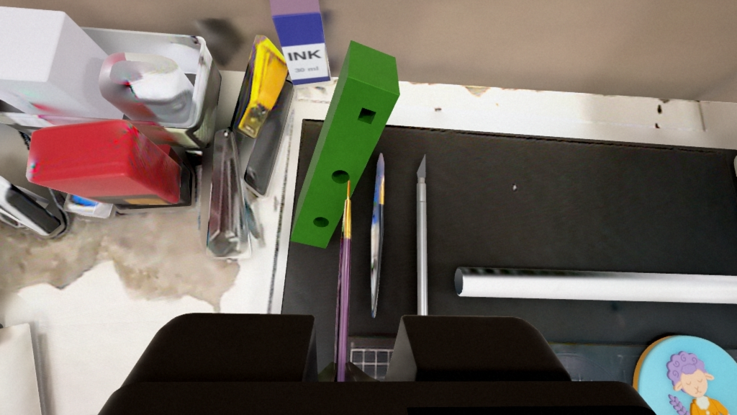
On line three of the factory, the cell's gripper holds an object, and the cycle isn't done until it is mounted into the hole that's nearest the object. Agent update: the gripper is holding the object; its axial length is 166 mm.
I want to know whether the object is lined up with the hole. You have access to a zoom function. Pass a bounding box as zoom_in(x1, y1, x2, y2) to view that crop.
zoom_in(310, 130, 410, 230)
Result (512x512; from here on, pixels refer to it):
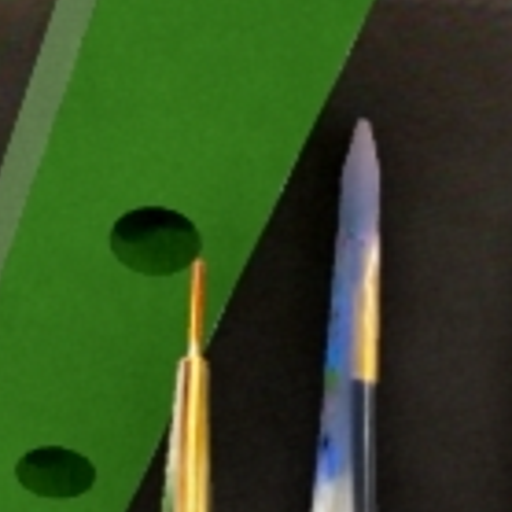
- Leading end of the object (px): x=199, y=263
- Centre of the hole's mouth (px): x=155, y=241
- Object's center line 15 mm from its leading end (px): x=193, y=377
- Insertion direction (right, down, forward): [0.00, -0.73, 0.68]
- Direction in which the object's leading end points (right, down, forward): [0.01, -0.87, 0.49]
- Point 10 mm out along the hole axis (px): x=150, y=300
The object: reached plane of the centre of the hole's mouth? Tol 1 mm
No
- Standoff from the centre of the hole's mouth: 6.4 mm
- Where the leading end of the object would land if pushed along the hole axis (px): x=201, y=225
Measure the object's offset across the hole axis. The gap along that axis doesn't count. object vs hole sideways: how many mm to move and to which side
5.2 mm, left
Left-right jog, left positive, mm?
5.2 mm
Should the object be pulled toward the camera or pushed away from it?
pushed
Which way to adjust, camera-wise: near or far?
Far.
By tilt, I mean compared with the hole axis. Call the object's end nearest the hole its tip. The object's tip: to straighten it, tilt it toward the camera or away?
Away, by 14°.
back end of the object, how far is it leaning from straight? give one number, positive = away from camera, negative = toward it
+14°
